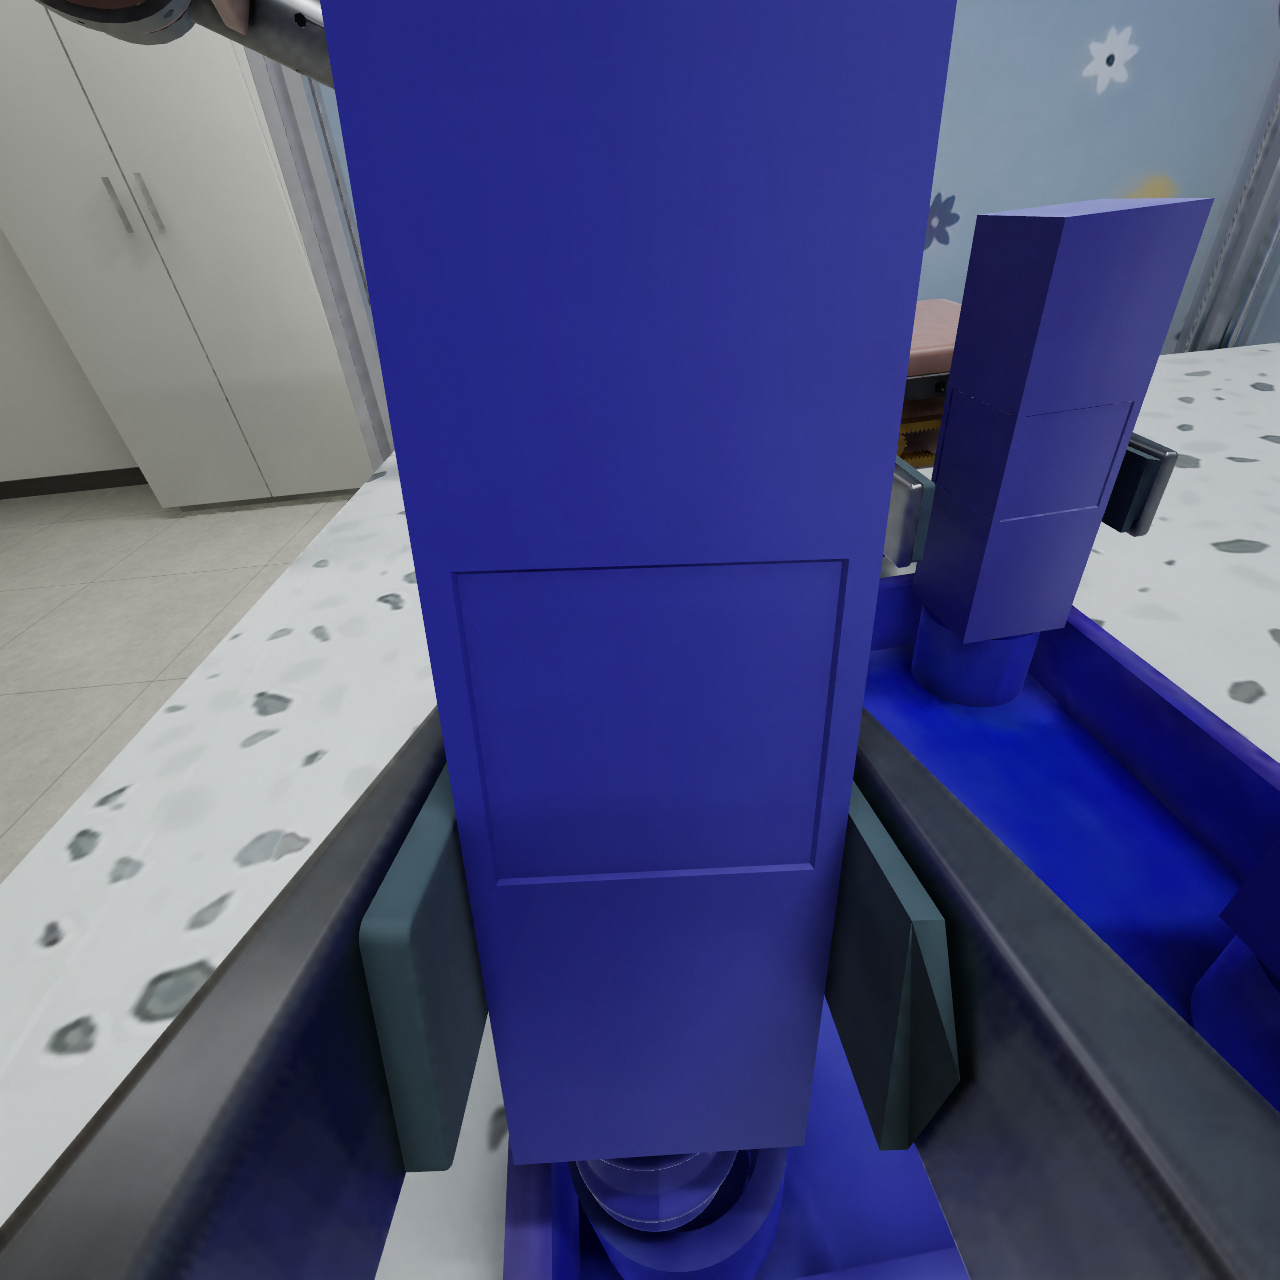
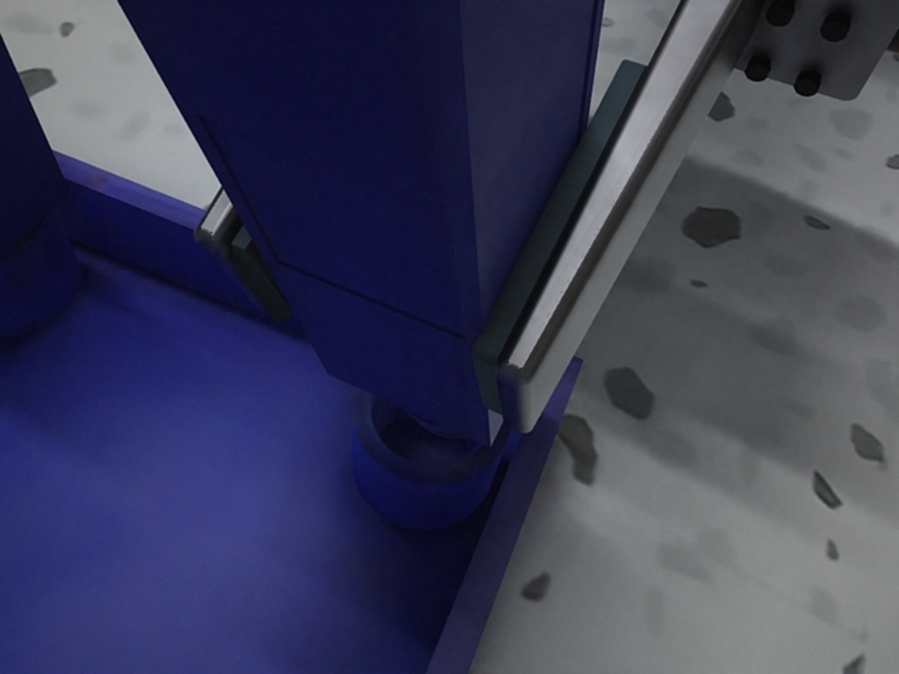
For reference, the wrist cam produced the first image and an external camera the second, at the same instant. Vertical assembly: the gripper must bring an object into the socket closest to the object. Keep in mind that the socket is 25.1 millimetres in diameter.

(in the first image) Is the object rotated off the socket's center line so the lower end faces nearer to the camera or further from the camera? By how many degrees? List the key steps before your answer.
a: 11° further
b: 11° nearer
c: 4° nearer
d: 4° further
Lower end at [653, 1142]
50 mm back along its center line: [647, 863]
If it were straight, that would be at [606, 956]
The difference has a component of 86.1 px further from the camera
At about 8.99 px/mm, that's 86.1 / 8.99 = 9.6 mm
Its top leans asin(9.6 / 50) = 11° that way, so its lower end points nearer to the camera
Final answer: b

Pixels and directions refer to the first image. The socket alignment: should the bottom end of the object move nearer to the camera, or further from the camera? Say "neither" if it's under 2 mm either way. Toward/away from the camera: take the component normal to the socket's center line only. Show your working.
The first image: lower end at [653, 1142], socket at [674, 1119]
The second image: lower end at [457, 390], socket at [432, 408]
Let g be the gap along the axis, d the offset away from the first image's camera, and s the offset to the right in the first image
s ≈ -3.7 mm
In the first image it looks -2.0 mm out along the axis: 0.3 g + 0.95 d + 0.05 s = -2.0
In the second image it looks 4.4 mm out along the axis: 0.49 g - 0.86 d + 0.13 s = 4.4
Solving: g = 4.3 mm, d = -3.3 mm
Final answer: further

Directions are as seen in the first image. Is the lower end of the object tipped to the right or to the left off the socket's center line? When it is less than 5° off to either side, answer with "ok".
left

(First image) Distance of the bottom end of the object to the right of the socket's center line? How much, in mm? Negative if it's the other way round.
-3.7
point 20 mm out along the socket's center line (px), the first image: [664, 1062]
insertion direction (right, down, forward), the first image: [0.10, 0.81, 0.58]
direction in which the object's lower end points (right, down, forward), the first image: [0.02, 0.92, 0.39]
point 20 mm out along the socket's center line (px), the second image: [442, 354]
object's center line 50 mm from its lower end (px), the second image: [434, 257]
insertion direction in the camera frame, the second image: [-0.10, 0.56, 0.82]
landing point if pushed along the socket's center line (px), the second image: [454, 400]
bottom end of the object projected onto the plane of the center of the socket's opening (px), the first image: [655, 1153]

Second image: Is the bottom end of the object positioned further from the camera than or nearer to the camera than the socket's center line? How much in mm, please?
further, 2.8 mm

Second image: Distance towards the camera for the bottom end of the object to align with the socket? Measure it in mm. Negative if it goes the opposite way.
+2.8

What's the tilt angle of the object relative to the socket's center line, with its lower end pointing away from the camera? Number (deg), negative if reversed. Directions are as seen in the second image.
+10

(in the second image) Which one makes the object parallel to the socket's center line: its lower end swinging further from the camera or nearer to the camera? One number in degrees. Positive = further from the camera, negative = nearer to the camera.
-10
